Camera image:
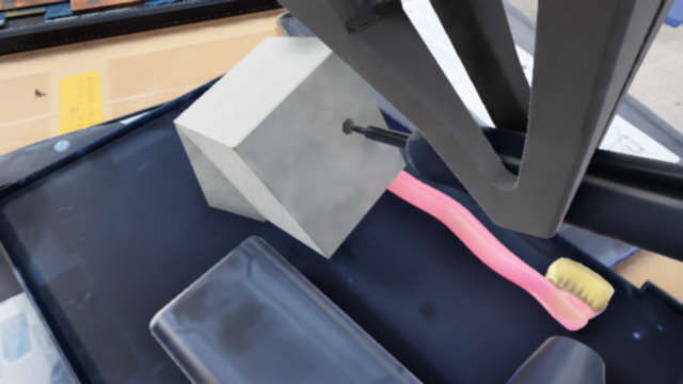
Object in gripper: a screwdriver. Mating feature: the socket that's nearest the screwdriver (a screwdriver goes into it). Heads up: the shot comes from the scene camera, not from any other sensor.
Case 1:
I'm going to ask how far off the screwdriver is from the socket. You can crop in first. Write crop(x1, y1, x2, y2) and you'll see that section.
crop(300, 80, 410, 190)
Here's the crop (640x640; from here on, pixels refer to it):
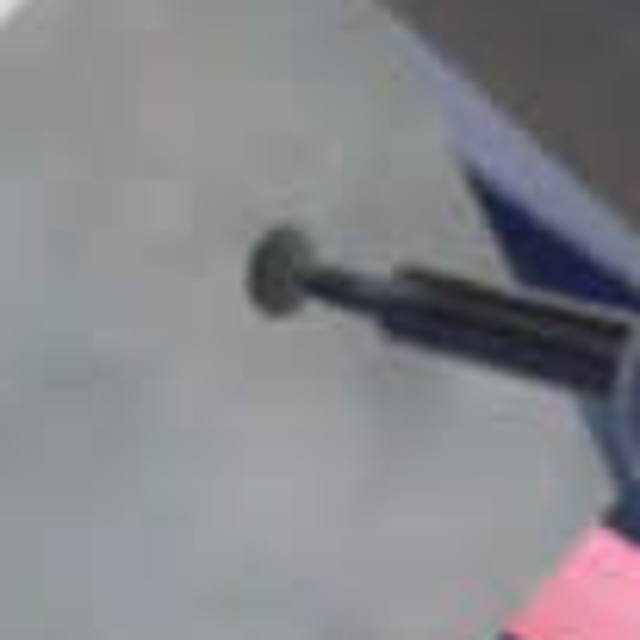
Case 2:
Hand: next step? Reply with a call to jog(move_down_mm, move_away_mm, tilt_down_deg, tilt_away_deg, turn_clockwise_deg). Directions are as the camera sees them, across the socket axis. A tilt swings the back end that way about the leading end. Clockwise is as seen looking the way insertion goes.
jog(-0.1, 0.0, 0, -1, 0)
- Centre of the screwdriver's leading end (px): (294, 276)
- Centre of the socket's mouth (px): (283, 271)
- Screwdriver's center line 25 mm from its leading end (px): (600, 355)
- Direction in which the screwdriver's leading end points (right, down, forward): [-0.66, -0.29, 0.70]
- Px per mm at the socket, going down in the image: 16.1
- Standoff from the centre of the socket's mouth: 0.001 m
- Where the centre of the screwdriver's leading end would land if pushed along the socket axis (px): (282, 273)
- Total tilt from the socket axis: 1.2°
